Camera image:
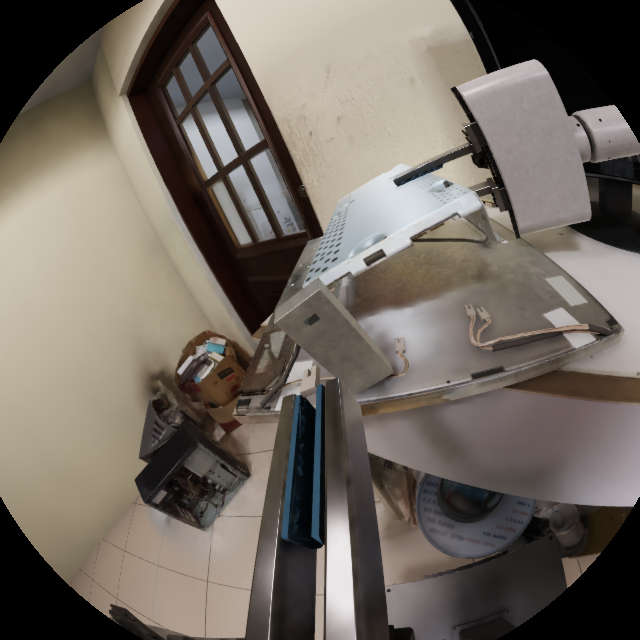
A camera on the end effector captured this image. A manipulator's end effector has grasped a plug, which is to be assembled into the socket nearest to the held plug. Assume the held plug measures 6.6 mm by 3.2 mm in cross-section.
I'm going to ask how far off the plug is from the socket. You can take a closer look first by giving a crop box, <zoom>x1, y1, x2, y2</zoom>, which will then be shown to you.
<zoom>270, 310, 390, 430</zoom>
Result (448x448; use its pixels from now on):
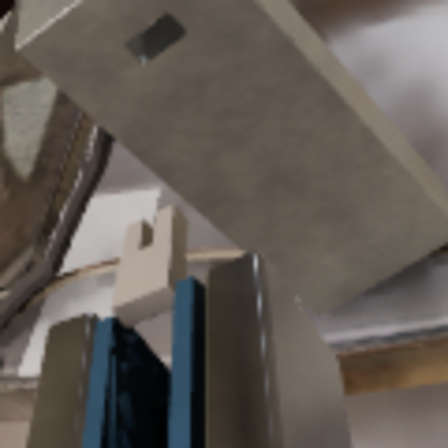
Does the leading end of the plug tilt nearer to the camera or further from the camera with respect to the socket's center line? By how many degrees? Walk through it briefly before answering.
If it were straight, the plug would be seen about 44° from end-on
It's seen about 38° from end-on
Its rear end leans 44 - 38 = 6° nearer to the camera, so its leading end points further from the camera
Answer: 6° further
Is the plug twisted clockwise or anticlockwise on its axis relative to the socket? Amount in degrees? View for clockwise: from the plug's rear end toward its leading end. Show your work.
Across its leading end, its midline runs from [133, 235] to [182, 213]
Matched to the socket, that would run from [135, 237] to [180, 210]
So it's rolled about 7° clockwise
Answer: 7° clockwise
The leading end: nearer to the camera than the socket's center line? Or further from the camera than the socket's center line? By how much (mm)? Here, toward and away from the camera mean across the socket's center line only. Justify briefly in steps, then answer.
Leading end at [157, 224], socket at [155, 39]
Gap along the axis ≈ 28.0 mm
Pushed straight in, it lands at [149, 73]
Its miss has a component of 34.2 px further from the camera
Scale that way ≈ 6.43 px/mm
Offset = 34.2 / 6.43 = 5.3 mm
Answer: 5.3 mm further
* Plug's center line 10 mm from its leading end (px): [149, 286]
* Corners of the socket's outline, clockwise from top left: [122, 45], [168, 12], [189, 33], [143, 65]
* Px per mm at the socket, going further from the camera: 6.6
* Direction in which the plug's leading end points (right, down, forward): [0.05, -0.44, 0.90]
